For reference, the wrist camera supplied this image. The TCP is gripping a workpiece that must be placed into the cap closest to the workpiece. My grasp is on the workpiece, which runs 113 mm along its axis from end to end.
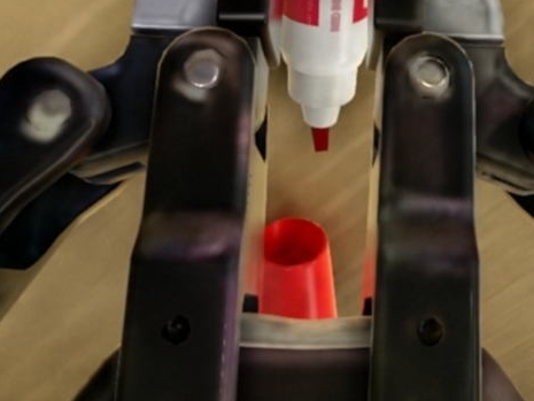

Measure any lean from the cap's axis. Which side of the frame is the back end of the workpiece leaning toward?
Right
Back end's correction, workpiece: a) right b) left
b
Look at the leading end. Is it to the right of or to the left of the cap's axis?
Right
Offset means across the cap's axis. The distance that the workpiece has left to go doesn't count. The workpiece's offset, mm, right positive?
6.8 mm
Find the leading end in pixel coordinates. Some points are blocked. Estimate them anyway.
(320, 147)
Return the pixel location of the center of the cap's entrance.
(291, 242)
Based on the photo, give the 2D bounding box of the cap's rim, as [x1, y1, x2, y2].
[258, 220, 324, 266]
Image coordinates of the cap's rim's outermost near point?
(291, 266)
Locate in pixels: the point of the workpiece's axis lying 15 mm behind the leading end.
(322, 83)
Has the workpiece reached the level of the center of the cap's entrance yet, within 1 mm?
No
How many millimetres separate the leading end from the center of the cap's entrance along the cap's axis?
23.8 mm
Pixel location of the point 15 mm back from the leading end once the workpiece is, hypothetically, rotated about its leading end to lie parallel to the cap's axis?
(317, 82)
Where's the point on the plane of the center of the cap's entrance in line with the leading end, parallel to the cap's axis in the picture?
(323, 240)
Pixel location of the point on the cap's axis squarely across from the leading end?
(285, 149)
